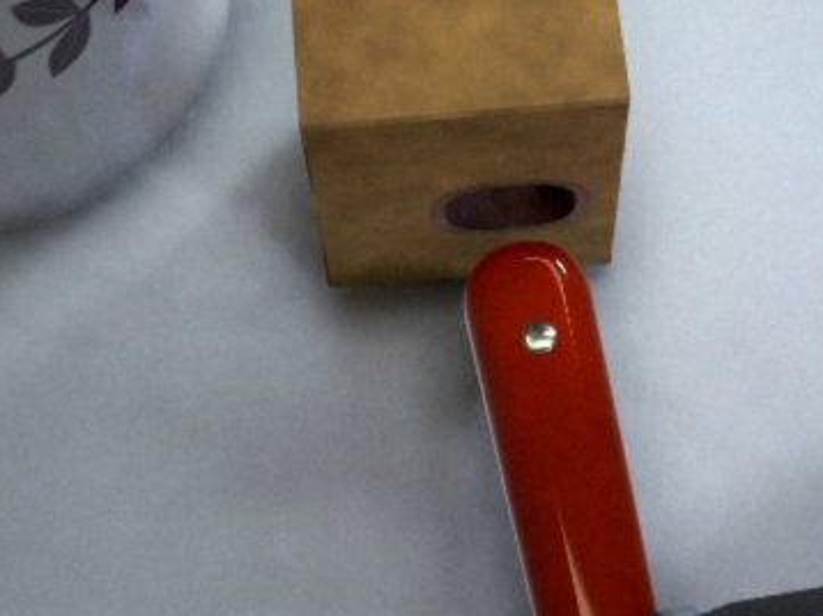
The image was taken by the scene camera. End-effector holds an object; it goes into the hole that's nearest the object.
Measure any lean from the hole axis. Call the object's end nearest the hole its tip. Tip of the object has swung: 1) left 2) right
1
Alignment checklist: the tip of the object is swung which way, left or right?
left
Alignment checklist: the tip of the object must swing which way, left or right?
right
